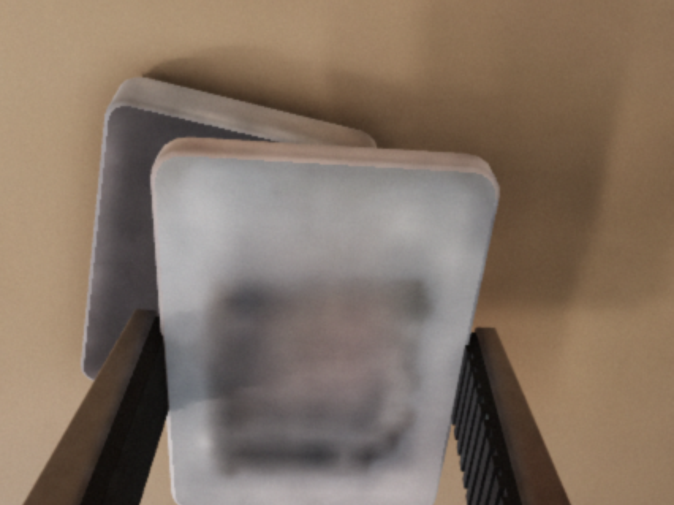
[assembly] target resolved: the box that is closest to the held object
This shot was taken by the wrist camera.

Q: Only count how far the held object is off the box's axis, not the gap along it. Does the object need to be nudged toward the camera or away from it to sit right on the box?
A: Away from it
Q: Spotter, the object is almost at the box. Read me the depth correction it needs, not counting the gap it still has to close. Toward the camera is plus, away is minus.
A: -7.4 mm
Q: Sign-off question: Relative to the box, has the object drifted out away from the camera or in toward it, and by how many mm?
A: In toward the camera, 7.4 mm
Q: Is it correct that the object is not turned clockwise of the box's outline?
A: Yes
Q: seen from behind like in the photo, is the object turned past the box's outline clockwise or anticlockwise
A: anticlockwise
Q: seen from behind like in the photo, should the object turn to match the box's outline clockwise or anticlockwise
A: clockwise
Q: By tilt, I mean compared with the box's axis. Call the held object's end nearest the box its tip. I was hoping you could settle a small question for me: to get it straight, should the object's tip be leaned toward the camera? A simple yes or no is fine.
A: Yes
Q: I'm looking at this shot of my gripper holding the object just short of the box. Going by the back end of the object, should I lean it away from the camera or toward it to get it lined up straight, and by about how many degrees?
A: Away from the camera, 6°
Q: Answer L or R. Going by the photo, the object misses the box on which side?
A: R
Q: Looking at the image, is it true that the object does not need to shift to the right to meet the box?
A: Yes
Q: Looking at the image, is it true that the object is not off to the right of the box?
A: No
